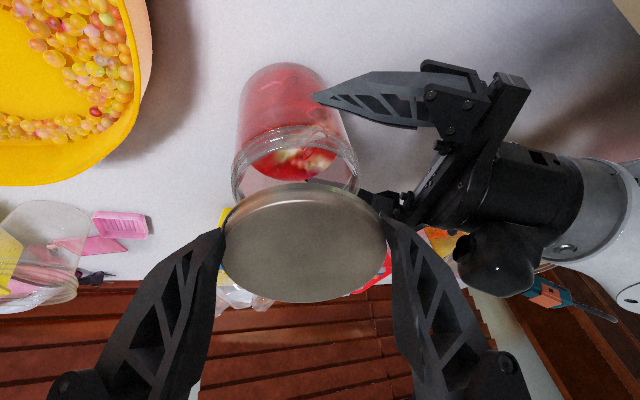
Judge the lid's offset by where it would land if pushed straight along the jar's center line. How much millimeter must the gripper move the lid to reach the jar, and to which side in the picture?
1 mm to the right

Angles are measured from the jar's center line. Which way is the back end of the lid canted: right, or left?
It's canted left.

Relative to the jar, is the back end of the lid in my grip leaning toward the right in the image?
No

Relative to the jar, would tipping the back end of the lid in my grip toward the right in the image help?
Yes

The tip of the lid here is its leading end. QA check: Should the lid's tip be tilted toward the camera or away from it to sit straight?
The tip should be tilted 13° toward the camera.

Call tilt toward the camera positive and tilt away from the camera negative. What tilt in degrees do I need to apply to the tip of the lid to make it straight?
+13°

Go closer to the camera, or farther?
Farther.

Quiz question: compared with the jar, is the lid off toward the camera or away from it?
Toward it

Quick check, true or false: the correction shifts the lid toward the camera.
False
